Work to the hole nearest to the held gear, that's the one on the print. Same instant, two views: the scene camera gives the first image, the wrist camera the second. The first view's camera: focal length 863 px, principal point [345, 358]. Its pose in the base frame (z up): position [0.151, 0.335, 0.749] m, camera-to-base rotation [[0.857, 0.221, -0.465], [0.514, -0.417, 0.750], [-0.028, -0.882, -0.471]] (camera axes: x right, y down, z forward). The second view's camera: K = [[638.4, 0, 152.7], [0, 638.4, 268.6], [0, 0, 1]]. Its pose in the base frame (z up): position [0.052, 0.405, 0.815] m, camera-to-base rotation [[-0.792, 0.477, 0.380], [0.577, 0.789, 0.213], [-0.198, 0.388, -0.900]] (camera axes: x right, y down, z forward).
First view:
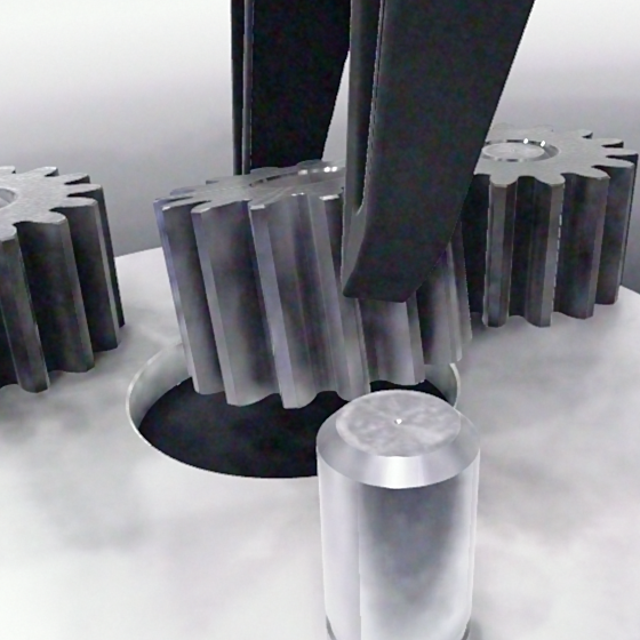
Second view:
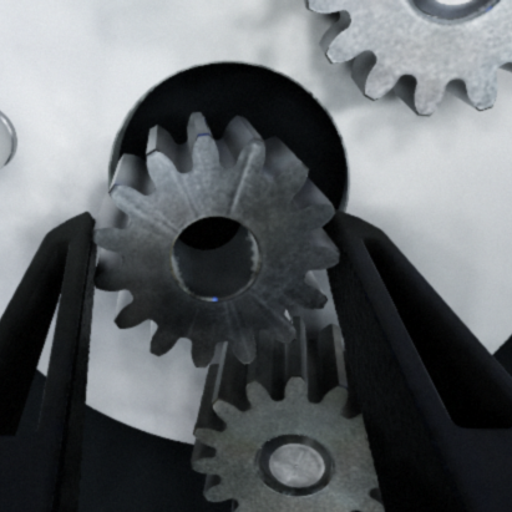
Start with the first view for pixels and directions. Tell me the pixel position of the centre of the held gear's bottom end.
[329, 352]

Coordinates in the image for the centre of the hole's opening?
[294, 381]

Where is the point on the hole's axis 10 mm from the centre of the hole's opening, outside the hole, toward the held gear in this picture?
[290, 322]

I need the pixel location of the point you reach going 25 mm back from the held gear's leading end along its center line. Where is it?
[304, 185]

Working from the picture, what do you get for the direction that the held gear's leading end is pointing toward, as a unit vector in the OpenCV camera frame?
[0.13, 0.93, 0.33]

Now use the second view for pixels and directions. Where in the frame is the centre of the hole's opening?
[224, 186]

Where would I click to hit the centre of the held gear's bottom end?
[206, 215]

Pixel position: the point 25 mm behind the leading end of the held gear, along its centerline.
[214, 256]

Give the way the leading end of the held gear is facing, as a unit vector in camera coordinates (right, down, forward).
[0.02, -0.36, 0.93]

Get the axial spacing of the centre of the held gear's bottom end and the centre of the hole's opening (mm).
5.3 mm

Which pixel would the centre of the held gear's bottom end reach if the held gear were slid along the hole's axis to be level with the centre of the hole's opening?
[209, 207]

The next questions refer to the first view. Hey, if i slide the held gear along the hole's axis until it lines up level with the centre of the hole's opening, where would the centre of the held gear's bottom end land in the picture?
[331, 383]

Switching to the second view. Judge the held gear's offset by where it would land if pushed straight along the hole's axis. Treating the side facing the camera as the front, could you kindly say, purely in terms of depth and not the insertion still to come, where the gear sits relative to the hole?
Behind it

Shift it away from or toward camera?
Toward

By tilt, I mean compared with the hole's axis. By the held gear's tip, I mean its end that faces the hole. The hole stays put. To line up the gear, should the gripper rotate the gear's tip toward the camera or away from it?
Rotate the tip 5° toward the camera.

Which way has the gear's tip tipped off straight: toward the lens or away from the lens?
Away from the lens, by 5°.

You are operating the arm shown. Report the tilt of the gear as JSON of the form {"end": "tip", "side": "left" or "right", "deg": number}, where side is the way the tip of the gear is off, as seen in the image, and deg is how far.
{"end": "tip", "side": "left", "deg": 9}

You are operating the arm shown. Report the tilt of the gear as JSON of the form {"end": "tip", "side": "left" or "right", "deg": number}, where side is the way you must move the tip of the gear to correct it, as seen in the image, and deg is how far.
{"end": "tip", "side": "right", "deg": 9}

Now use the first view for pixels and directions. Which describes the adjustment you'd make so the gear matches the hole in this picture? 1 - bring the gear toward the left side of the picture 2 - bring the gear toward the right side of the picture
1

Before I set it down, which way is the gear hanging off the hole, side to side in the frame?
Right

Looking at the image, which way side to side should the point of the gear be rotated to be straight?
Left

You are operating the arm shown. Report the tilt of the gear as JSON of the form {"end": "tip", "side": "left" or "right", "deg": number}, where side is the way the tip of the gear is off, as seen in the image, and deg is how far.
{"end": "tip", "side": "right", "deg": 6}
